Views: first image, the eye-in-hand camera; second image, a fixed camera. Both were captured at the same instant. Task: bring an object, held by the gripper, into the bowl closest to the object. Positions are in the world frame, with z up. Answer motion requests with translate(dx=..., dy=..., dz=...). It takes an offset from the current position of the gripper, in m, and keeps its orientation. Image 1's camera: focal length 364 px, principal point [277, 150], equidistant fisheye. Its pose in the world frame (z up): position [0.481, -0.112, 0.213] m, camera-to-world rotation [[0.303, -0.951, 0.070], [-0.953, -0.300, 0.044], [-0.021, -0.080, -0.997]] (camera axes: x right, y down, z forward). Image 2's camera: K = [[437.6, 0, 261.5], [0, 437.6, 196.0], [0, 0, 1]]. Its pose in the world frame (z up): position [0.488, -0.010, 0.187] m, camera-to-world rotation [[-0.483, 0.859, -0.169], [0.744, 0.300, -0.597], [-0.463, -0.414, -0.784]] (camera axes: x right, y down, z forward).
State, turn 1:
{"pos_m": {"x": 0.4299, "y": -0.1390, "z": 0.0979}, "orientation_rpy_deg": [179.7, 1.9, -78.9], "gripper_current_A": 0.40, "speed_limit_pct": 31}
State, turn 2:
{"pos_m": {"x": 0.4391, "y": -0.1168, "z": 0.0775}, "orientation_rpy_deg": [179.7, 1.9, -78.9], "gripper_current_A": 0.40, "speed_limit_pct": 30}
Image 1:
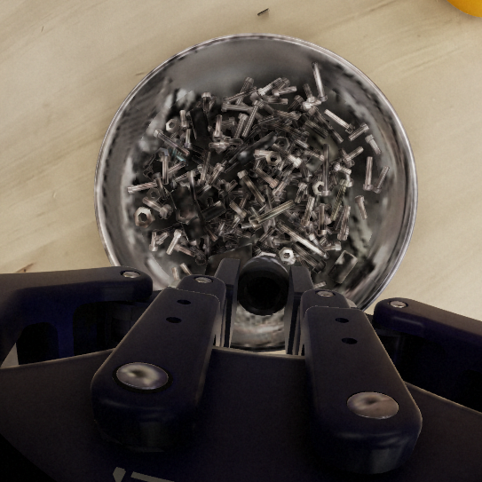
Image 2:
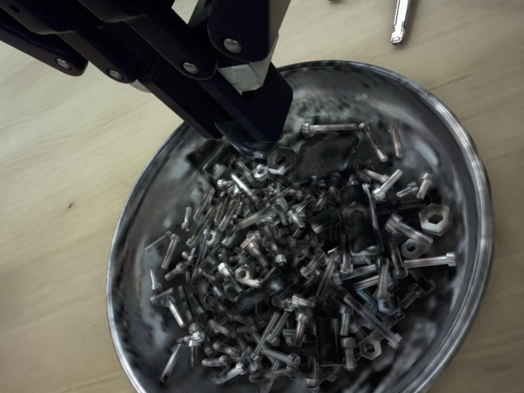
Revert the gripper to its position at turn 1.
translate(dx=-0.0092, dy=-0.0222, dz=0.0204)

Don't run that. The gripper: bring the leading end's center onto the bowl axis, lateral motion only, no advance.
translate(dx=0.0300, dy=0.0165, dz=0.0000)
